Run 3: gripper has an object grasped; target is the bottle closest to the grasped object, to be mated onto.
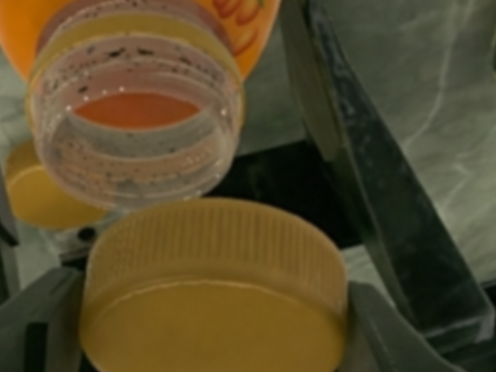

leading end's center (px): (218, 279)
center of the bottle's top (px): (139, 154)
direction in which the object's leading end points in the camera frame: [0.00, -0.76, 0.65]
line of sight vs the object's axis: 55.4°
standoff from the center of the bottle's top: 31.3 mm
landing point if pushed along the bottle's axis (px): (205, 132)

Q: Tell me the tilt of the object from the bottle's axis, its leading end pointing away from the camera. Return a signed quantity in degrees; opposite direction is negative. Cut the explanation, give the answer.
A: +1.3

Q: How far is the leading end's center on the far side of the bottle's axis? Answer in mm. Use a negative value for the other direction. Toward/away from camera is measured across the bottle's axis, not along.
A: -4.9

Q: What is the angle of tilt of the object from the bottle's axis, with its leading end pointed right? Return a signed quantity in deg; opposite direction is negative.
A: +7.9
